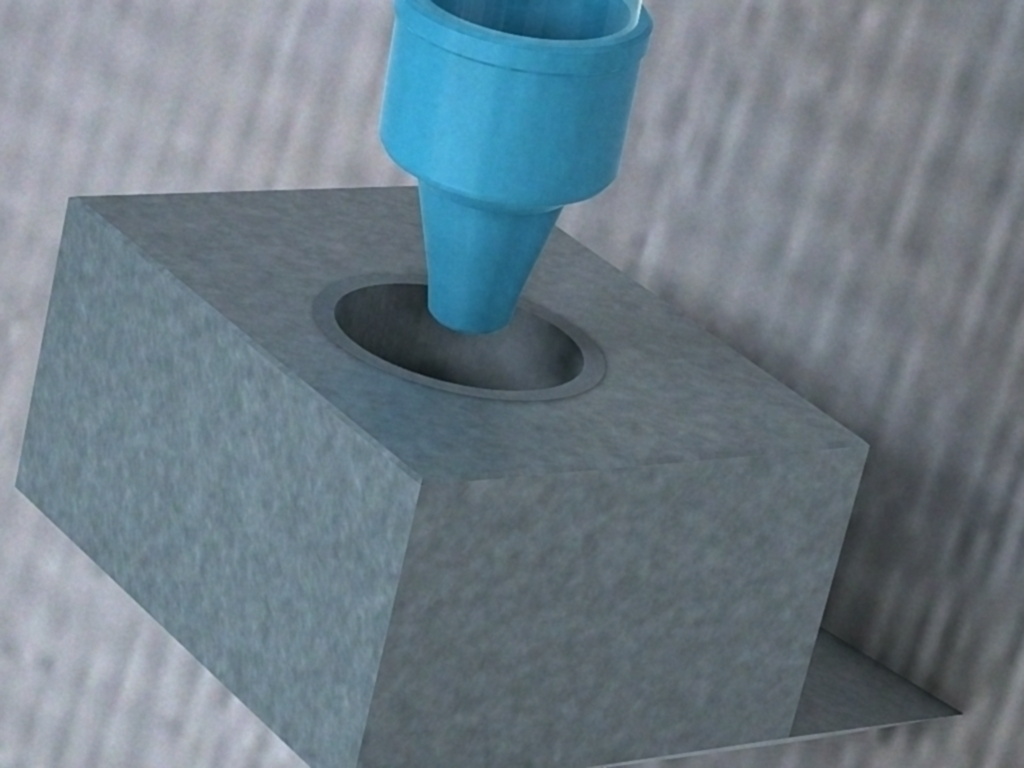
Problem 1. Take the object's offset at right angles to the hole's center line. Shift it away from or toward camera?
Toward
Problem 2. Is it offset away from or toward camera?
Away
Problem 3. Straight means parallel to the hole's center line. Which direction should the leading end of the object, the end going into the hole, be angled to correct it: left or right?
left
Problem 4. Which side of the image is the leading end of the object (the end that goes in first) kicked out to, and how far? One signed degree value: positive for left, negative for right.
-3°
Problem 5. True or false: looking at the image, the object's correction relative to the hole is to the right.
False
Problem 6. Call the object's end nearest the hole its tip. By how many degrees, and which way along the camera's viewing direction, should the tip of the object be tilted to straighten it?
4° toward the camera
